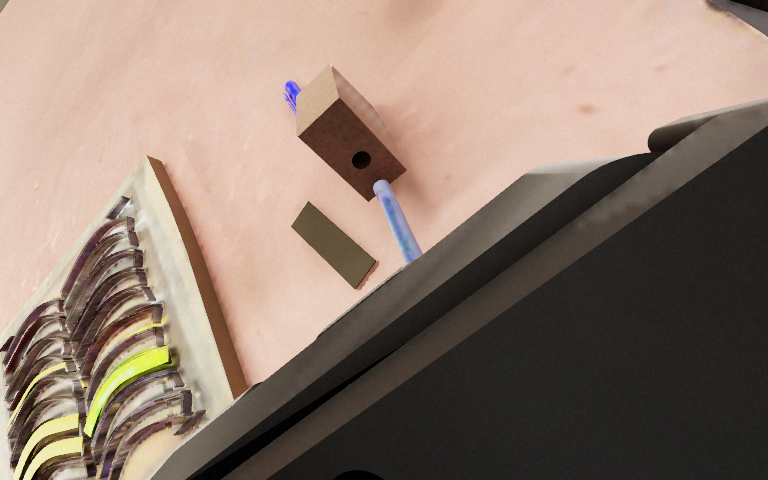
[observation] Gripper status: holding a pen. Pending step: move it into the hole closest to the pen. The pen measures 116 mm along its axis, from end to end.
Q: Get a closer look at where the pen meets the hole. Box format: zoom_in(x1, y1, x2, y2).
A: zoom_in(300, 130, 430, 260)
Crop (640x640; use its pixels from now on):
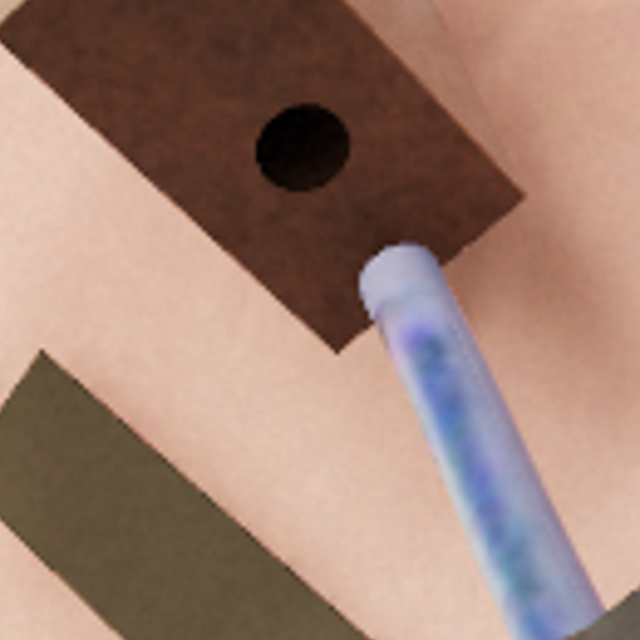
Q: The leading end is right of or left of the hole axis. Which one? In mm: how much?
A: right, 4.6 mm
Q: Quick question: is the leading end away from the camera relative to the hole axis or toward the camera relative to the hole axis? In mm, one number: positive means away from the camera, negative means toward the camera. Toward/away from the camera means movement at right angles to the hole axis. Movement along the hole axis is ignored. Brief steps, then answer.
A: Leading end at (399, 278), hole at (303, 148)
Gap along the axis ≈ 5.5 mm
Pushed straight in, it lands at (389, 250)
Its miss has a component of 122.9 px away from the camera
Scale that way ≈ 9.87 px/mm
Offset = 122.9 / 9.87 = 12.5 mm
=> +12.5
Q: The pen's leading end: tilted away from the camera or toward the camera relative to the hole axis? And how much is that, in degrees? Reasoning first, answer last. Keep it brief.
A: Leading end at (399, 278)
30 mm back along its center line: (505, 503)
If it were straight, that would be at (462, 464)
The difference has a component of 55.1 px away from the camera
At about 10.05 px/mm, that's 55.1 / 10.05 = 5.5 mm
Its back end leans asin(5.5 / 30) = 11° that way, so its leading end points toward the camera
=> toward, 11 deg
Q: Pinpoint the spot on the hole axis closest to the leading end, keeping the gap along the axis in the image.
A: (311, 176)
